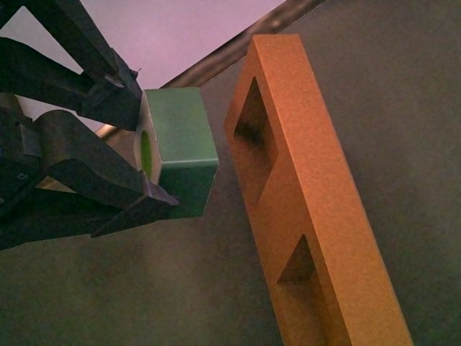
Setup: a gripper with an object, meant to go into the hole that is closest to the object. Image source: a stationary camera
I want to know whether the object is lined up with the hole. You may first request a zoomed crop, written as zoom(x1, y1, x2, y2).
zoom(90, 80, 340, 330)
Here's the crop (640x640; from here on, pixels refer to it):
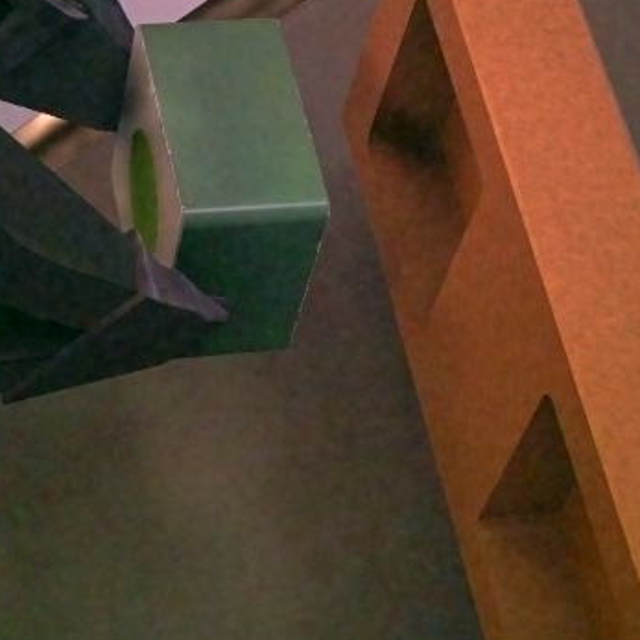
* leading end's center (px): (283, 185)
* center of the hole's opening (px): (420, 162)
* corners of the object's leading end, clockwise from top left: (277, 11), (333, 209), (288, 355), (239, 164)
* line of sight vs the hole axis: 70.7°
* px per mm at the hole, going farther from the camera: 2.2
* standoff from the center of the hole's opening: 21.3 mm
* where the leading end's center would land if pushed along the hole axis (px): (415, 179)
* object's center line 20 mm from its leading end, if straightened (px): (153, 191)
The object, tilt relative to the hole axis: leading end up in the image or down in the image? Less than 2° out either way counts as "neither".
neither
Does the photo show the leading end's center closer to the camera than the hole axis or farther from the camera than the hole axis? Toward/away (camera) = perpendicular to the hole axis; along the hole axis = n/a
farther
